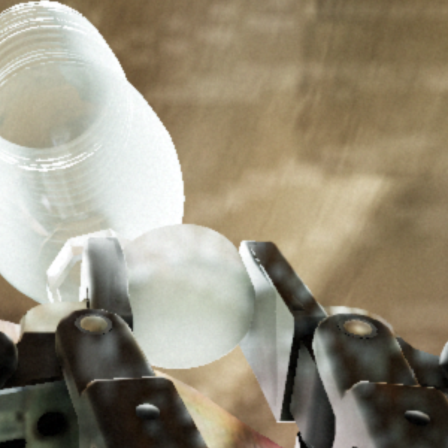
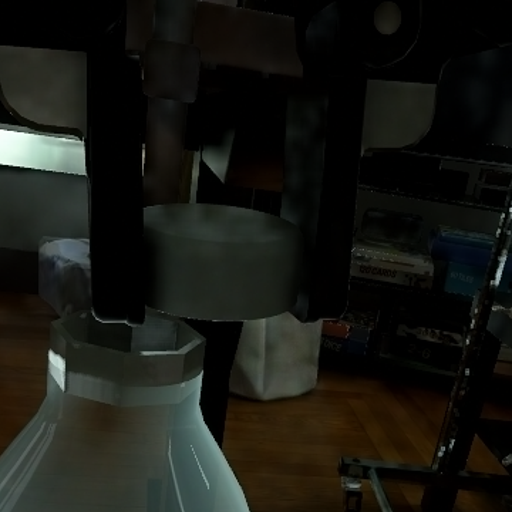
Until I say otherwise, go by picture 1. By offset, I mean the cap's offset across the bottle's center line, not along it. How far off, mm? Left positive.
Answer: -15 mm
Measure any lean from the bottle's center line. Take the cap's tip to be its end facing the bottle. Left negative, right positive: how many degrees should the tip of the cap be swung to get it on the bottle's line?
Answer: -5°
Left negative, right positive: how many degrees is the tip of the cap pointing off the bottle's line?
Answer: 5°
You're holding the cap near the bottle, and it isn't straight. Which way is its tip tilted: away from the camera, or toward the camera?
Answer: toward
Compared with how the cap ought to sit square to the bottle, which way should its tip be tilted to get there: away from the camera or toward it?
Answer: Away from the camera
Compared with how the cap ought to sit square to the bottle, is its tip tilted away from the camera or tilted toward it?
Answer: Toward it
